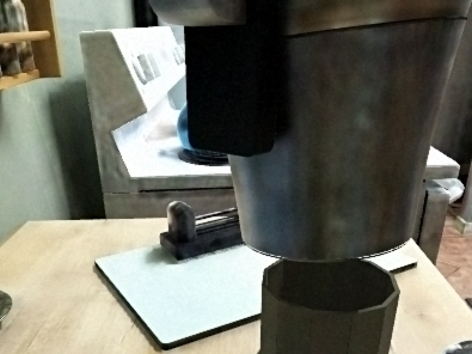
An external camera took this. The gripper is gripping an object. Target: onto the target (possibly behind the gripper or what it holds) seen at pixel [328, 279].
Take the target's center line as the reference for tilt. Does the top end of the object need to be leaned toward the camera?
Yes

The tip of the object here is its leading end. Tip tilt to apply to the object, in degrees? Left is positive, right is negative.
+4°

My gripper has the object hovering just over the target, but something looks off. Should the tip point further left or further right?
Further left.

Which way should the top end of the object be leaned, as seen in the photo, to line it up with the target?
Right

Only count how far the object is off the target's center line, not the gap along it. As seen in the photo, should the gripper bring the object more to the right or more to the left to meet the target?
It should bring it more to the right.

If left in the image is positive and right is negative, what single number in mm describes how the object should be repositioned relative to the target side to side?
-2.8 mm

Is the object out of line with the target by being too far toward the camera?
Yes

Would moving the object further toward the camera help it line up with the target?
No
